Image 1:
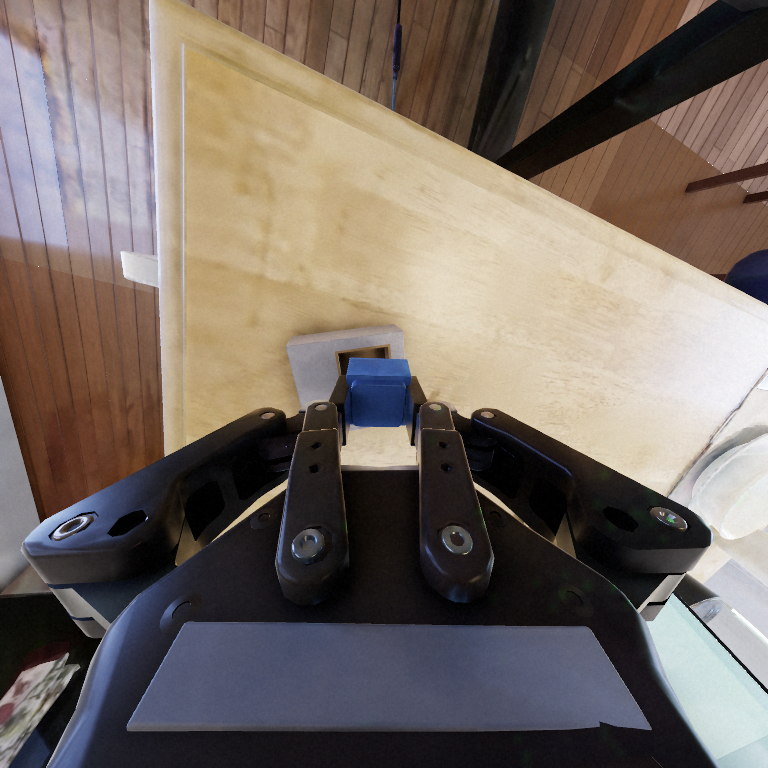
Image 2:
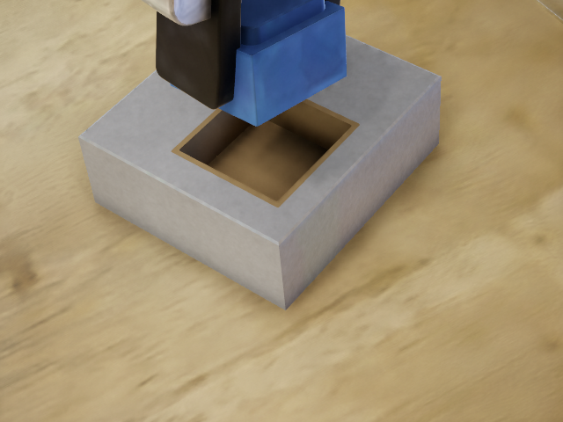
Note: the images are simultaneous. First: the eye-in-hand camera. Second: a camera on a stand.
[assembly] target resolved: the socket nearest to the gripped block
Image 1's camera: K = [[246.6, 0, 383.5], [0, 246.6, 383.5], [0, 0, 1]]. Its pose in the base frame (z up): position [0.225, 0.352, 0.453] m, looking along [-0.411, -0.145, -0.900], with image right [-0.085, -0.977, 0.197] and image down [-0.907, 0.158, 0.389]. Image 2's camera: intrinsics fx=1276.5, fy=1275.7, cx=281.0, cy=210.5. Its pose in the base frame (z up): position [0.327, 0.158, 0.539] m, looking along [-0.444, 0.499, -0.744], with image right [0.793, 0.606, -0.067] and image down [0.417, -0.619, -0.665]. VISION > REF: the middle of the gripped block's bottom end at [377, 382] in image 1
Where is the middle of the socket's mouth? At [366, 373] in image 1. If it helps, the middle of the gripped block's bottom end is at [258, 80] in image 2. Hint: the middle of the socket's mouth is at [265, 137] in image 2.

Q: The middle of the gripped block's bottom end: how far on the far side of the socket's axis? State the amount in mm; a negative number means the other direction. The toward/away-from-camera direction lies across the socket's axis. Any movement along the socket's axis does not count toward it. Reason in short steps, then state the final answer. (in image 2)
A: Image 2: leading end at [258, 80], socket at [265, 137]
Image 1: leading end at [377, 382], socket at [366, 373]
Let g be the gap along the axis, d the offset away from image 2's camera, and s the offset to the right in image 2
s ≈ -0.3 mm
In image 2 it looks 14.4 mm out along the axis: 0.71 g + 0.7 d = 14.4
In image 1 it looks 4.6 mm across the axis (right is positive): -0.87 d - 0.5 s = 4.6
Solving: g = 25.3 mm, d = -5.1 mm
=> -5.1
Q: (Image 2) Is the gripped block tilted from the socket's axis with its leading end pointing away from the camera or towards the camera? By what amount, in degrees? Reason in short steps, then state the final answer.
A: If it were straight, the gripped block would be seen about 48° from end-on
It's seen about 61° from end-on
Its rear end leans 61 - 48 = 13° away from the camera, so its leading end points towards the camera
=> towards, 13 degrees
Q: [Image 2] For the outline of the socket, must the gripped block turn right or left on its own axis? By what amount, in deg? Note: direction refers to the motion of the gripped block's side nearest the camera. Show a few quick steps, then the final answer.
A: Across its leading end, its midline runs from [211, 105] to [302, 57]
Matched to the socket, that would run from [217, 108] to [296, 55]
So it's rolled about 7° left
=> right, 7 degrees
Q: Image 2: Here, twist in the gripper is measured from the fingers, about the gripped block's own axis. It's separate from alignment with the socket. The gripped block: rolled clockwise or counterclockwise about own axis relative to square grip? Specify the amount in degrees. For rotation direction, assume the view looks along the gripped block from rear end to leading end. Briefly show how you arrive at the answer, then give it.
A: Across its leading end, its midline runs from [211, 105] to [302, 57]
Square in the fingers, that would run from [213, 106] to [301, 56]
So it's rolled about 2° clockwise
=> clockwise, 2 degrees
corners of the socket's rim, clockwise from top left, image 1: [337, 353], [388, 346], [391, 391], [345, 399]
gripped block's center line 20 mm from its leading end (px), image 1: [378, 403]
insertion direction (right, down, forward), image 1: [-0.20, -0.39, 0.90]
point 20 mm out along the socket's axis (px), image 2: [259, 82]
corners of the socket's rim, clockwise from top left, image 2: [178, 150], [255, 79], [352, 125], [277, 201]
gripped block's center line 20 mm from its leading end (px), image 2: [252, 8]
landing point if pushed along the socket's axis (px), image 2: [266, 151]
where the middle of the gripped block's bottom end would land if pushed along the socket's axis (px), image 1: [371, 368]
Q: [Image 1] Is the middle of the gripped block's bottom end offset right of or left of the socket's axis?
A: right
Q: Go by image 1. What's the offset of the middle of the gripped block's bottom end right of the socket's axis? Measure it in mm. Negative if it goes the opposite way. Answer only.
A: +4.7
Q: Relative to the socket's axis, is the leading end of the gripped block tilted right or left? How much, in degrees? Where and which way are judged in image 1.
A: right, 12 degrees
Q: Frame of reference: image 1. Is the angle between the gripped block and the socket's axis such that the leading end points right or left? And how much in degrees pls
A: right, 12 degrees
